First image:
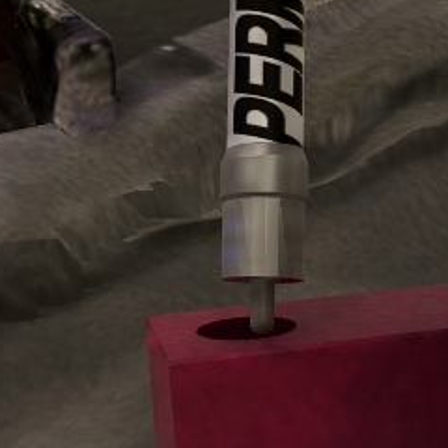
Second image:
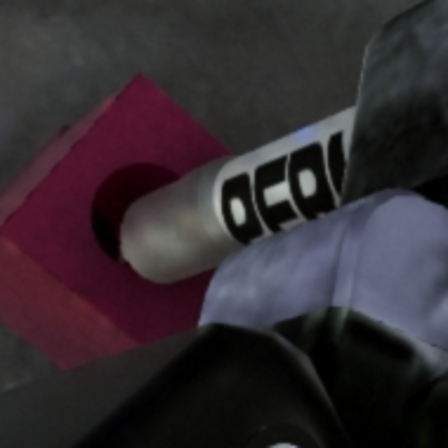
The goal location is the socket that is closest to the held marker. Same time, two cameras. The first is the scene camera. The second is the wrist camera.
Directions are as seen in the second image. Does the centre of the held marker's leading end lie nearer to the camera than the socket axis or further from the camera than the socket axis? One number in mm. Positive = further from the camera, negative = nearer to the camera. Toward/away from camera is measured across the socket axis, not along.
-4

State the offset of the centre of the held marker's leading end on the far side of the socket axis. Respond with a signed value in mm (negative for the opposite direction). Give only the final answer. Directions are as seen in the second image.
-4

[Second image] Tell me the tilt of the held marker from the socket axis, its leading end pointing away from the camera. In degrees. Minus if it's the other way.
-16

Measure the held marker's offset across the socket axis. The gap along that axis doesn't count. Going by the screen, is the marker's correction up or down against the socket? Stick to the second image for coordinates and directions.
The correction is up on the screen.

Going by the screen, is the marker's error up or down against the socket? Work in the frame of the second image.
The error is down on the screen.
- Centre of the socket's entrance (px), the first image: [246, 327]
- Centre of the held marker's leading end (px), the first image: [262, 334]
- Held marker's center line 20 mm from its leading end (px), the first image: [264, 192]
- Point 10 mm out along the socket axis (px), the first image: [241, 259]
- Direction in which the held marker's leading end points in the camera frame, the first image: [-0.03, 0.99, -0.14]
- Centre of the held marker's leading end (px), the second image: [127, 251]
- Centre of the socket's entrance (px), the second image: [145, 215]
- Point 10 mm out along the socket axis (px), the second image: [171, 203]
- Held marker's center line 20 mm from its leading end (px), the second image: [220, 214]
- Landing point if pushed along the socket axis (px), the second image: [127, 251]
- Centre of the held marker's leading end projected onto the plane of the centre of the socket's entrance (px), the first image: [262, 335]
